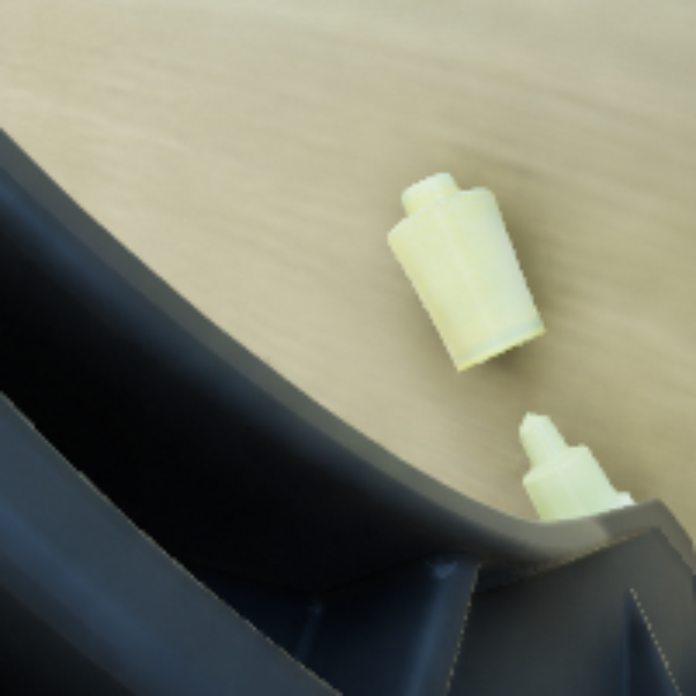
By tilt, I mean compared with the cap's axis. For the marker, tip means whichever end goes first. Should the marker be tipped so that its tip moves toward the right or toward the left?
Its tip should move toward the right.
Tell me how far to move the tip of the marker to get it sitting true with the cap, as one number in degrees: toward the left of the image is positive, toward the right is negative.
-5°
